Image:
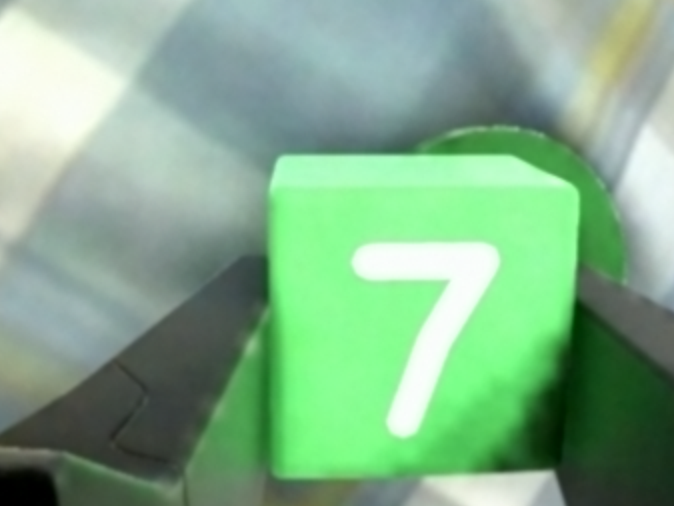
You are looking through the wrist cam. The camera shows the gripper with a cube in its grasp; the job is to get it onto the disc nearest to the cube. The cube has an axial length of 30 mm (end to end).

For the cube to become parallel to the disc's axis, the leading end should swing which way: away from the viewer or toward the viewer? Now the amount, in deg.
13 deg toward
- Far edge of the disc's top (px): (619, 320)
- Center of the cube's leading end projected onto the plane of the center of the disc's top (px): (371, 263)
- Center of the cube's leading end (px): (395, 272)
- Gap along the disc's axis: 9.1 mm
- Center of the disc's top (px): (501, 281)
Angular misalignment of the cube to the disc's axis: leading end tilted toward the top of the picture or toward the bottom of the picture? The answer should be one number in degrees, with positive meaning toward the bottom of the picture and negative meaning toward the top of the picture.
-9
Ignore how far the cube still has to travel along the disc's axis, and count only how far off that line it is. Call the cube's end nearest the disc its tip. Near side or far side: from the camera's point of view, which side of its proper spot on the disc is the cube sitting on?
Near side
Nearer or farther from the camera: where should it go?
farther
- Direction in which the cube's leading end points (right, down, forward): [0.00, -0.09, 1.00]
